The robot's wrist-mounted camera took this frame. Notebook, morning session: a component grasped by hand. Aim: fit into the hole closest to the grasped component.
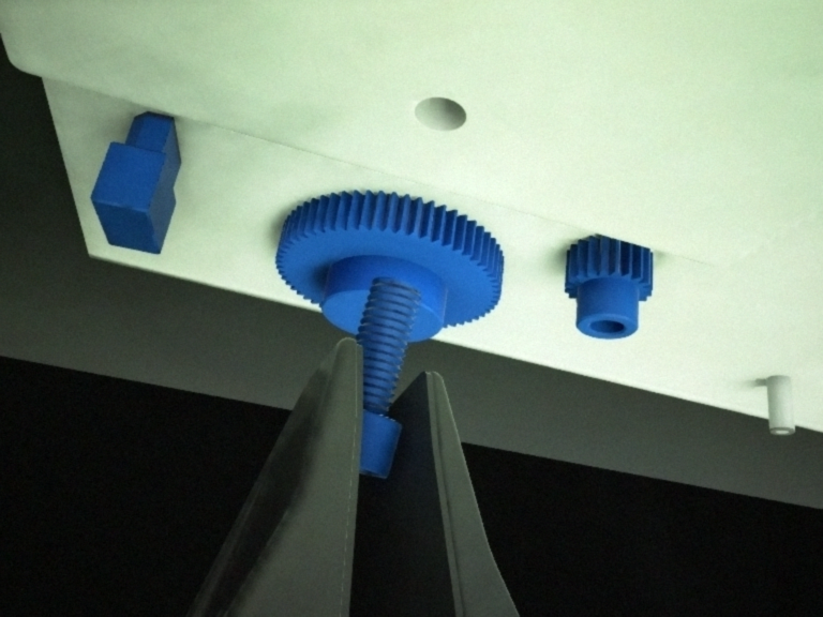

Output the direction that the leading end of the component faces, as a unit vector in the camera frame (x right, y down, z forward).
[0.26, -0.93, 0.27]
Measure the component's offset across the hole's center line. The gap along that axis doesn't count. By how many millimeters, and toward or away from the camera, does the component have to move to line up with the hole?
3.0 mm away from the camera.
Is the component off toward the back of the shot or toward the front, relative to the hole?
Toward the front
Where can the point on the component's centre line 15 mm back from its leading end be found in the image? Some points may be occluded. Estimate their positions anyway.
[370, 380]
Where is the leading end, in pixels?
[397, 287]
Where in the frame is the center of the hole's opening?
[440, 115]
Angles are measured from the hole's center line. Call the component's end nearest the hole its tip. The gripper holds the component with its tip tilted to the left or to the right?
The tip is tilted to the right.
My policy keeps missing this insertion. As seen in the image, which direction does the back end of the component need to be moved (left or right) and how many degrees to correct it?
Right, 7 degrees
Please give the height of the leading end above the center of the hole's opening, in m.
0.0357 m
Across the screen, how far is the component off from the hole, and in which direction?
2.5 mm to the left
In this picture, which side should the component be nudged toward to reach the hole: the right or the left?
It should be nudged toward the right.
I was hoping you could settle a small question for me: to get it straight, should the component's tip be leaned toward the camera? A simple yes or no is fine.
No
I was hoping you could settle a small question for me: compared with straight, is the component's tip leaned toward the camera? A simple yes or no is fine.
Yes
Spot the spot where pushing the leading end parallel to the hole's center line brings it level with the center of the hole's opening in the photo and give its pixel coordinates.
[427, 102]
